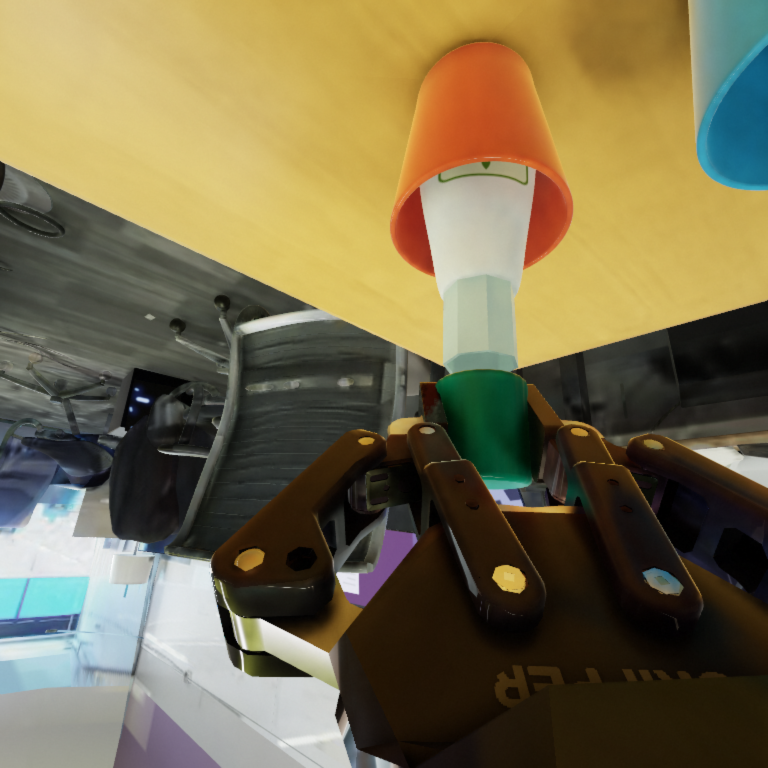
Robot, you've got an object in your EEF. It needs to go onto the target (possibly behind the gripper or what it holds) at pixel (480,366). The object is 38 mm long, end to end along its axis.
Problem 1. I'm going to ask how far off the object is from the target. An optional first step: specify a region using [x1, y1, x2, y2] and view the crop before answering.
[380, 330, 610, 560]
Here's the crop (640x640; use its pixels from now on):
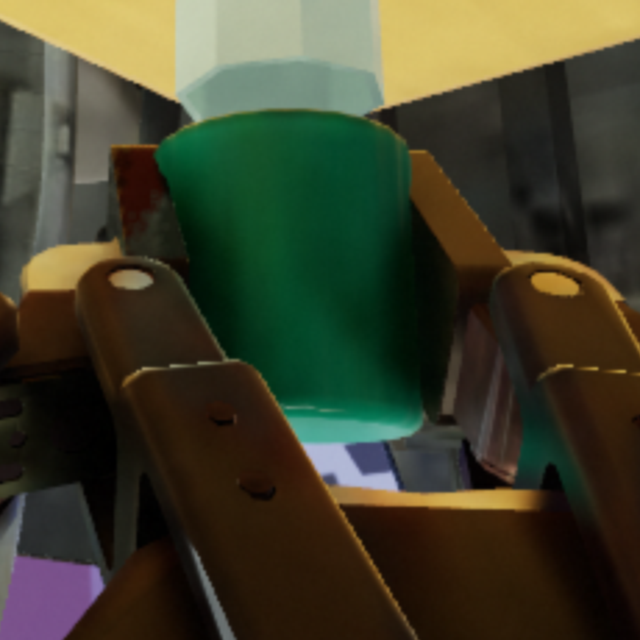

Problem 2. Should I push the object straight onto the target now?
Yes. It's lined up and straight, so guide it straight on.
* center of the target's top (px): [279, 100]
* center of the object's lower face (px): [278, 150]
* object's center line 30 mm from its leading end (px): [285, 366]
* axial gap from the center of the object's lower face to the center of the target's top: 7.3 mm
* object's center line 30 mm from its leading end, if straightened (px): [284, 366]
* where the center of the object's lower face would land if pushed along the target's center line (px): [276, 101]
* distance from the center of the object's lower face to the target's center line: 0.6 mm
